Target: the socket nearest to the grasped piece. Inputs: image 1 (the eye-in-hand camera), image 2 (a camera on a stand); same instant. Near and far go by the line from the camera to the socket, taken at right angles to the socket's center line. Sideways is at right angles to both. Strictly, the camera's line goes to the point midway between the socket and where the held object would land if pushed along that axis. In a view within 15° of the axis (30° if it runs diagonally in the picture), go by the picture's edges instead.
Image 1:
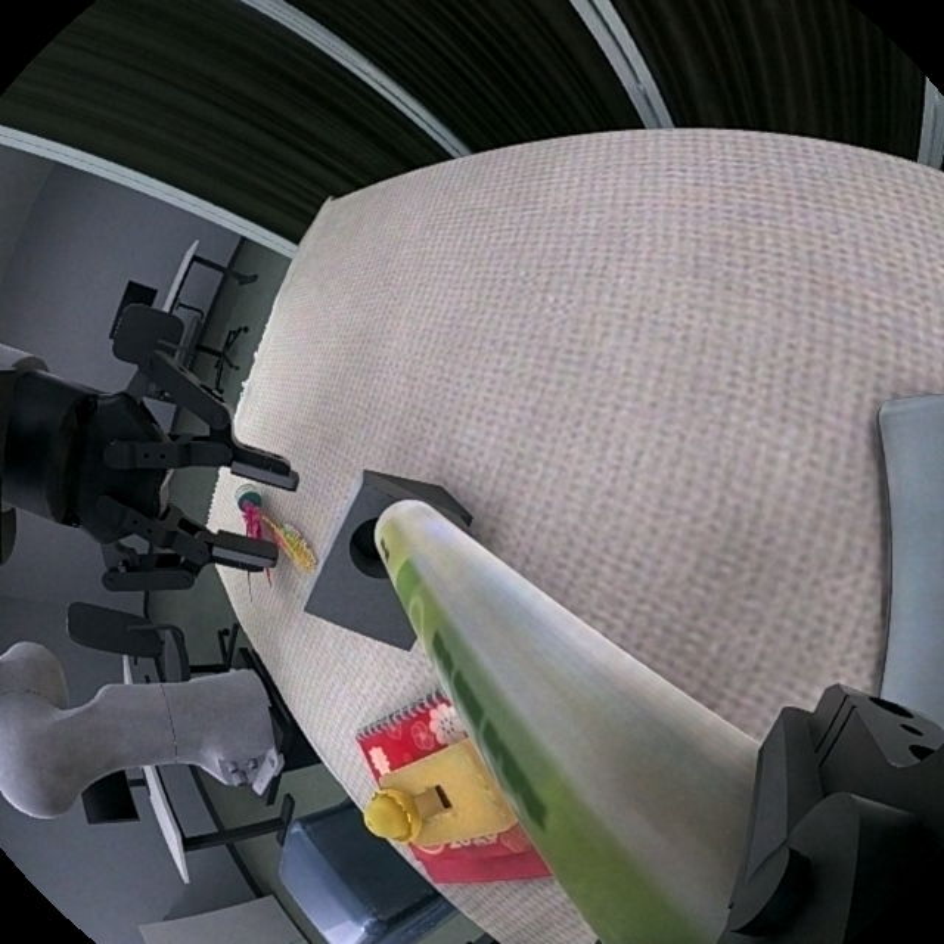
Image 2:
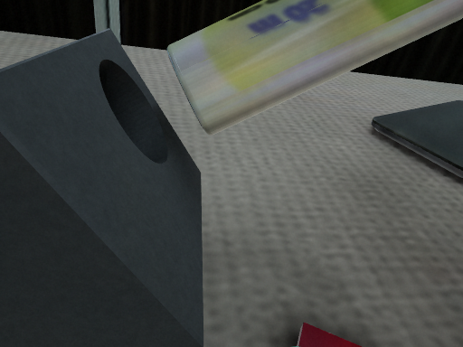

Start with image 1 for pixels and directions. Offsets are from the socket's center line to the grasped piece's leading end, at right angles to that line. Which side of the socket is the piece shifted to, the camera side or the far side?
The camera side, 11.4 mm.

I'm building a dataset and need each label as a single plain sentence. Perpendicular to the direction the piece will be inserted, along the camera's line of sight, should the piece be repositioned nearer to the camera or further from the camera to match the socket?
It should be repositioned further from the camera.

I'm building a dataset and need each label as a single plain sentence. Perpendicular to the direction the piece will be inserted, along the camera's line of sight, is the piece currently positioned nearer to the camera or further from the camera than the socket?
It is positioned nearer to the camera.

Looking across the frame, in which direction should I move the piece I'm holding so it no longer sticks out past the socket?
To the left.

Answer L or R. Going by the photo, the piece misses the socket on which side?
R

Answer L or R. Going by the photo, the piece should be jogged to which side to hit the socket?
L

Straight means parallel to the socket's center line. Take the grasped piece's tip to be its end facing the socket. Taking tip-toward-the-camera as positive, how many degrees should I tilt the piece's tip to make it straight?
2 degrees

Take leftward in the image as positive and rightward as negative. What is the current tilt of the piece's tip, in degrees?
6°

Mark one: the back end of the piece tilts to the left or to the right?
right
